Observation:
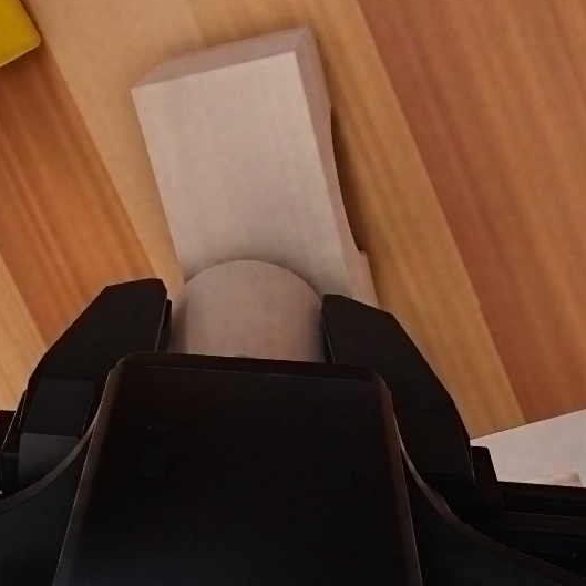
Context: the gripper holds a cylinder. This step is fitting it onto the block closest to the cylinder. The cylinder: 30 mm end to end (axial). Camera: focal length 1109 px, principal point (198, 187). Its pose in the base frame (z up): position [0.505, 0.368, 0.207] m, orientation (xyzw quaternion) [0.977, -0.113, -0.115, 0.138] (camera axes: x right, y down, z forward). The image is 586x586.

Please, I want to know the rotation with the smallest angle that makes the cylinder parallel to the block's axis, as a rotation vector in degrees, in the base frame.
[-8, -6, 0]

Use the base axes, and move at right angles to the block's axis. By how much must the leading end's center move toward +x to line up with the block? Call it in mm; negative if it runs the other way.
4.5

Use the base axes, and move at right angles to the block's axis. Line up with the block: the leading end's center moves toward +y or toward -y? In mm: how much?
+y, 14.9 mm

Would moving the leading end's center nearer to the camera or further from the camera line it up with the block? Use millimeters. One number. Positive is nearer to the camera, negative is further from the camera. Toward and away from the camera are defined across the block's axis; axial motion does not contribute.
14.8

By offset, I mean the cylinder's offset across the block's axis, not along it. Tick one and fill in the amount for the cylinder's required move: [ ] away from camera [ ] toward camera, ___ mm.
Toward camera, 14.8 mm

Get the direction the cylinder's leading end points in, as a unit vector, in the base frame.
[-0.10, 0.13, -0.99]

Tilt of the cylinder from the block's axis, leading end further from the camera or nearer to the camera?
Nearer

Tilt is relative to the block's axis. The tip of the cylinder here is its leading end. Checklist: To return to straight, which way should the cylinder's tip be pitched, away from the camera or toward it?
The tip should be pitched 3° away from the camera.

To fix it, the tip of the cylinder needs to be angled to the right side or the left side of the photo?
It needs to be angled to the right side.

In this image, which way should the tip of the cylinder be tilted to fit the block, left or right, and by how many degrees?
Right, 9 degrees

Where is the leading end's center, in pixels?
(247, 331)

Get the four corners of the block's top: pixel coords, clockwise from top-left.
(128, 87), (295, 49), (376, 386), (218, 409)

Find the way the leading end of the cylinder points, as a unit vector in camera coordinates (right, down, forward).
[0.07, -0.40, 0.92]

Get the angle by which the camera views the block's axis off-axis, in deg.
22°

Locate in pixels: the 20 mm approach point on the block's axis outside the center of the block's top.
(235, 283)

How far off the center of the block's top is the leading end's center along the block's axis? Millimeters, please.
3.7 mm

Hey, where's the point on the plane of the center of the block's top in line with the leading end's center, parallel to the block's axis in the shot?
(250, 322)
